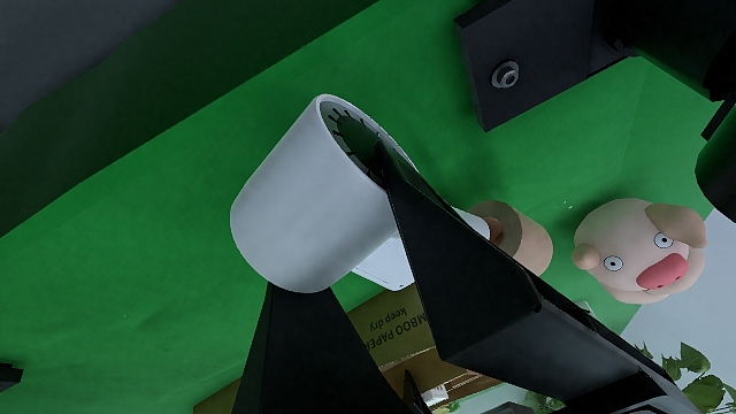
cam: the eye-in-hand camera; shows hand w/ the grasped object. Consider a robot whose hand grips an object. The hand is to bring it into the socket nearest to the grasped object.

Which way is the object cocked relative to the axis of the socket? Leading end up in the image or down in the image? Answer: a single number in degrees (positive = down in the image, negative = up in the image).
-3
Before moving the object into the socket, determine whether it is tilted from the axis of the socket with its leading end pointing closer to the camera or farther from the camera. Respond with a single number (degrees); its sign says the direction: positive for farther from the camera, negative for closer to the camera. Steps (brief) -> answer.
If it were straight, the object would be seen about 32° from end-on
It's seen about 24° from end-on
Its tail end leans 32 - 24 = 8° closer to the camera, so its leading end points farther from the camera
=> 8
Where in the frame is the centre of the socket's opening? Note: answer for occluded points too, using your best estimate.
[486, 234]
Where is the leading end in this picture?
[472, 234]
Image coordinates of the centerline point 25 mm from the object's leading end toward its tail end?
[455, 229]
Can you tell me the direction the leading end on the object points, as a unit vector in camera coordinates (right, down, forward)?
[0.63, 0.18, 0.75]
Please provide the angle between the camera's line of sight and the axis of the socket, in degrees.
31
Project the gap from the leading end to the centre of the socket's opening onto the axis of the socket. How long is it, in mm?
15.8 mm
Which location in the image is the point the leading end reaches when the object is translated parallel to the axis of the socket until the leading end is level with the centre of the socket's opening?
[484, 239]
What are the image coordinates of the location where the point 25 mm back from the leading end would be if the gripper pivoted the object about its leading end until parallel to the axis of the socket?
[451, 225]
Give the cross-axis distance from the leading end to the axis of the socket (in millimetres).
3.9
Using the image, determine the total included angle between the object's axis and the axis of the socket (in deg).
9
